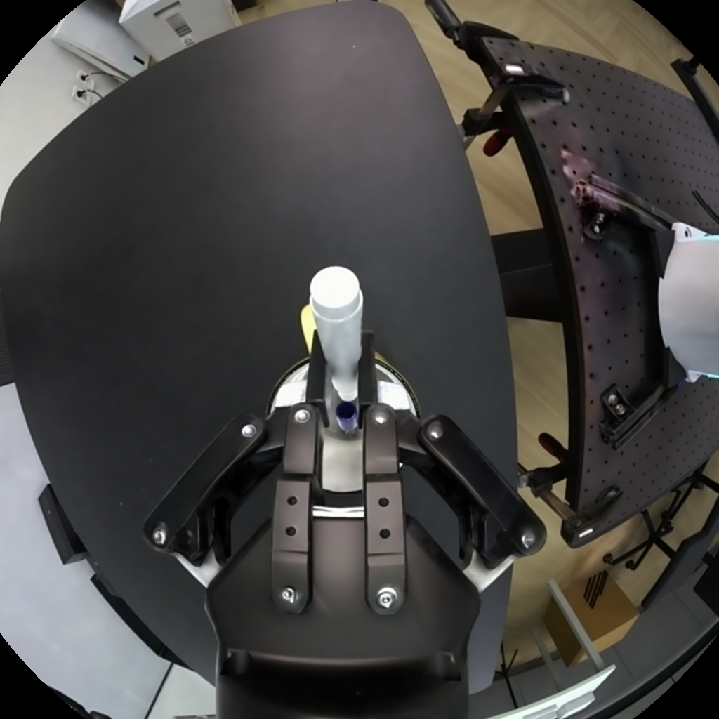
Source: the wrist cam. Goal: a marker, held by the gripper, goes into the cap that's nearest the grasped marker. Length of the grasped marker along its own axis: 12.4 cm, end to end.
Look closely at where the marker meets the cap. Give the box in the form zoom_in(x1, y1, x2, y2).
zoom_in(280, 320, 390, 430)
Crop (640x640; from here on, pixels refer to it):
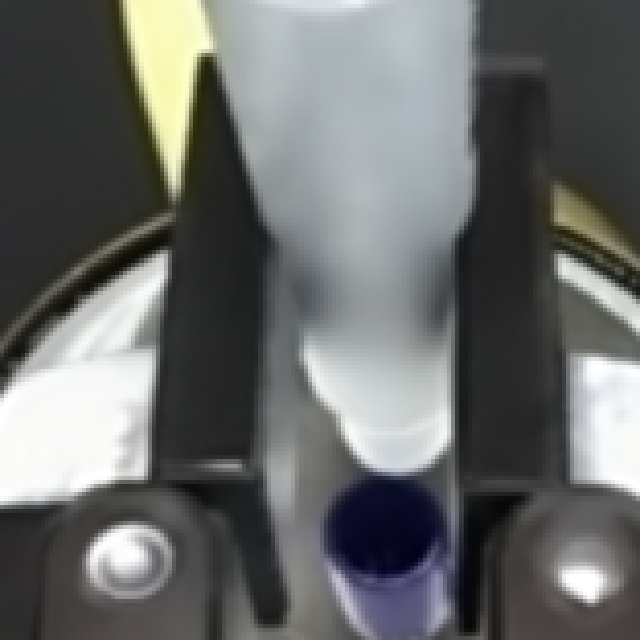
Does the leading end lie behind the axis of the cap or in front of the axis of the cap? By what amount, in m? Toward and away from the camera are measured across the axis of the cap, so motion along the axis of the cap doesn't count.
0.0020 m in front
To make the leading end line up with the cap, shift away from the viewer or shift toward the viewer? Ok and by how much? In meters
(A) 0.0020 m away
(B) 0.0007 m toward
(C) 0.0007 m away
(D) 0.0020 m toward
A
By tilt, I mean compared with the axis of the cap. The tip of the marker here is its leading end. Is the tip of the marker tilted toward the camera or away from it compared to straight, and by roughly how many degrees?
Away from the camera, 11°
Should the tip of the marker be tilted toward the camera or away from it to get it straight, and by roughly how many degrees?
Toward the camera, 11°
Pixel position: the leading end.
[397, 420]
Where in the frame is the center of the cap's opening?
[384, 532]
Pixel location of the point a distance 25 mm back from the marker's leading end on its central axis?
[389, 362]
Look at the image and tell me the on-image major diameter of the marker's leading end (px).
111
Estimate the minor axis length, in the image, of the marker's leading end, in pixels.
106
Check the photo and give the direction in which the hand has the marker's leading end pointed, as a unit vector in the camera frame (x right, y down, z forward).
[-0.01, 0.32, 0.95]
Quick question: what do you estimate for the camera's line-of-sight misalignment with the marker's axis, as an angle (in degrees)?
13
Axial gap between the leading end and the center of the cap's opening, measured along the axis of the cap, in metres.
0.0383 m
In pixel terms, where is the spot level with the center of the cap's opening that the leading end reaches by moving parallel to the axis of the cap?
[415, 541]
